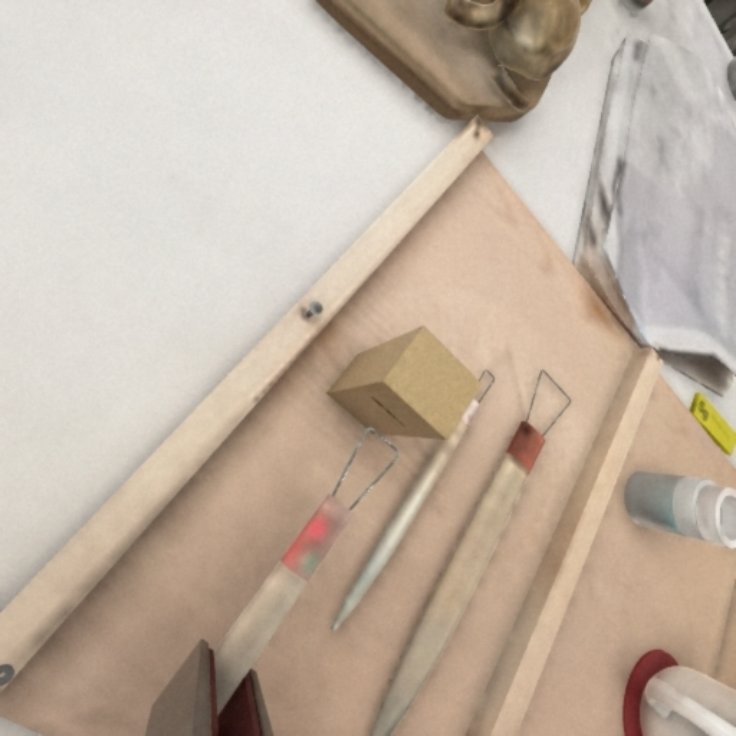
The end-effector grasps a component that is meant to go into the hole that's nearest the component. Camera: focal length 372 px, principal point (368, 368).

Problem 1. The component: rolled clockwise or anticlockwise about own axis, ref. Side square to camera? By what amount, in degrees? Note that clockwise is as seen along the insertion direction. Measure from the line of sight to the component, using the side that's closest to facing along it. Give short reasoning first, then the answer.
Across its leading end, its midline runs from (370, 425) to (400, 452)
Square to the camera, that would run from (368, 426) to (403, 451)
So it's rolled about 23° clockwise
So: 23° clockwise

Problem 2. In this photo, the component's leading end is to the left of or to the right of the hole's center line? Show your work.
Leading end at (385, 439), hole at (388, 412)
Gap along the axis ≈ 13.8 mm
Pushed straight in, it lands at (401, 416)
Its miss has a component of 12.7 px to the right
Scale that way ≈ 2.04 px/mm
Offset = 12.7 / 2.04 = 6.2 mm
So: right
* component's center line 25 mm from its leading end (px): (354, 483)
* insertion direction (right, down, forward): [0.57, -0.74, 0.36]
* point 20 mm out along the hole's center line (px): (365, 444)
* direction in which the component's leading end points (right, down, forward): [0.58, -0.74, 0.34]
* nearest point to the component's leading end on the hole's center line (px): (373, 434)
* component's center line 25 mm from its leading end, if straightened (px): (354, 484)
